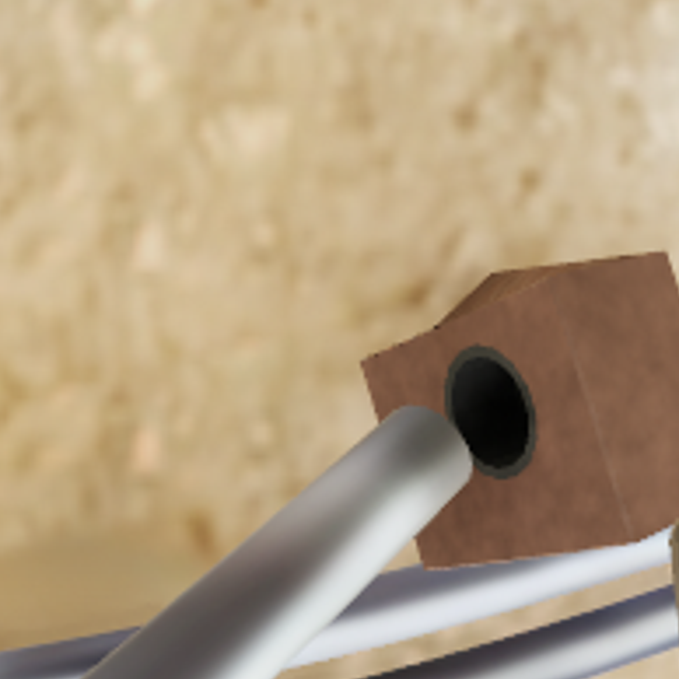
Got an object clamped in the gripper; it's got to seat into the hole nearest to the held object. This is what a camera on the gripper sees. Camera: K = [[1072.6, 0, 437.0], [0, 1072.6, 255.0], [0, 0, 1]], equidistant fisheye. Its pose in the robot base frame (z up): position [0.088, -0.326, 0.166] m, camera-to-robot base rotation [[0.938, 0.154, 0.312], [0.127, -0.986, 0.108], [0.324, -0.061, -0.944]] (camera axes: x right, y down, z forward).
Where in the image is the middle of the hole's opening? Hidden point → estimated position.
(488, 412)
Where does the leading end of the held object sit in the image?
(428, 449)
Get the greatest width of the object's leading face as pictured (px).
101
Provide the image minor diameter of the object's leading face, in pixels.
67
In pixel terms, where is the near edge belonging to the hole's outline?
(525, 400)
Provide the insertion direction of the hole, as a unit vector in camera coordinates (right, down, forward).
[0.77, -0.14, 0.62]
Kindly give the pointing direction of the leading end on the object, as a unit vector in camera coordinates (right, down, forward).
[0.53, -0.39, 0.75]
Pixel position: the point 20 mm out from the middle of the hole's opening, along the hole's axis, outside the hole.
(348, 456)
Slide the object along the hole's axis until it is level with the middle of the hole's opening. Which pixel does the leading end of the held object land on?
(498, 426)
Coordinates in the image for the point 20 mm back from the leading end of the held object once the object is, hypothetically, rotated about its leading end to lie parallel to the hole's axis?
(272, 497)
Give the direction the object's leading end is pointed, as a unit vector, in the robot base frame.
[0.67, 0.53, -0.51]
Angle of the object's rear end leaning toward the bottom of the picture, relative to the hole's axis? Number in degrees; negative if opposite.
19
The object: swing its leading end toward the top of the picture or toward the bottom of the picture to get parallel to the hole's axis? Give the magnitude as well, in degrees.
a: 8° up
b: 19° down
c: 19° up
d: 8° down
b
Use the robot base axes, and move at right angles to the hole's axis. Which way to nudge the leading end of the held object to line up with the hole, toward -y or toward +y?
+y
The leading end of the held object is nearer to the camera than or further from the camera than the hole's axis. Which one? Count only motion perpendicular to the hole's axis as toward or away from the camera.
Nearer
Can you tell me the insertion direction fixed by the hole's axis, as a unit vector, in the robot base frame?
[0.89, 0.31, -0.33]
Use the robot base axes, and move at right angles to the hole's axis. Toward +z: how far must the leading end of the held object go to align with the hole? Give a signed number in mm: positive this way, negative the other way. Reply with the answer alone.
-1.3
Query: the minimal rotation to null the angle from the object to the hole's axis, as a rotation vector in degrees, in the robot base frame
[-1, -14, -16]
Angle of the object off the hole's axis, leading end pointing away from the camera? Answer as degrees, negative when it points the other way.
9
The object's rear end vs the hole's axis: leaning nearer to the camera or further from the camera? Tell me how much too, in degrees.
9° nearer
